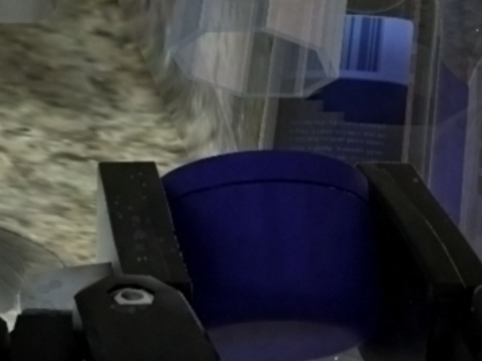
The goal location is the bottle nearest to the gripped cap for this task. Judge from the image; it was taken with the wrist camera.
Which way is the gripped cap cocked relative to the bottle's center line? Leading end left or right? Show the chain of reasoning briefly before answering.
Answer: Leading end at [255, 192]
20 mm back along its center line: [267, 339]
If it were straight, that would be at [236, 339]
The difference has a component of 30.8 px right
At about 7.97 px/mm, that's 30.8 / 7.97 = 3.9 mm
Its back end leans asin(3.9 / 20) = 11° that way, so its leading end points left
So: left

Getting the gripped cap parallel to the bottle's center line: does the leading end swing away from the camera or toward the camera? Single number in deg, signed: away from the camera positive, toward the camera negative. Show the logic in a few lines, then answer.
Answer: If it were straight, the gripped cap would be seen about 71° from end-on
It's seen about 69° from end-on
Its back end leans 71 - 69 = 2° toward the camera, so its leading end points away from the camera
So: -2

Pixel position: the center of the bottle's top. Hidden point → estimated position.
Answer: [252, 64]

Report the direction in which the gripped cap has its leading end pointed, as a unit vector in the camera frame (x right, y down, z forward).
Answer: [-0.01, -0.91, 0.42]

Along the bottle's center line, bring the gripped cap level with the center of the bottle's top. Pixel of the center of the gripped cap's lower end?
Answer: [273, 64]

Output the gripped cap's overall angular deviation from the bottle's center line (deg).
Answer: 11
